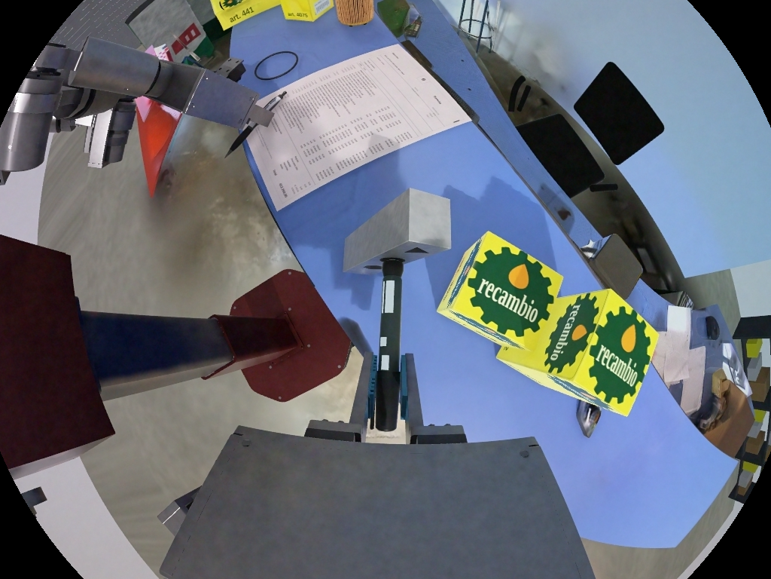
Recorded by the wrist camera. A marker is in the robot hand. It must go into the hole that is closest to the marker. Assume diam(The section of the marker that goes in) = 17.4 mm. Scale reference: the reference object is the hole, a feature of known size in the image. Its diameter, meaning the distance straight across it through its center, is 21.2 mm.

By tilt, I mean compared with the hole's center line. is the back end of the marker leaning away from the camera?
no

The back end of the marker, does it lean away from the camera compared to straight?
No

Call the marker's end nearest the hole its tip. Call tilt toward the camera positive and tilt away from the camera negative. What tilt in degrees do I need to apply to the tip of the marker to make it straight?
+10°
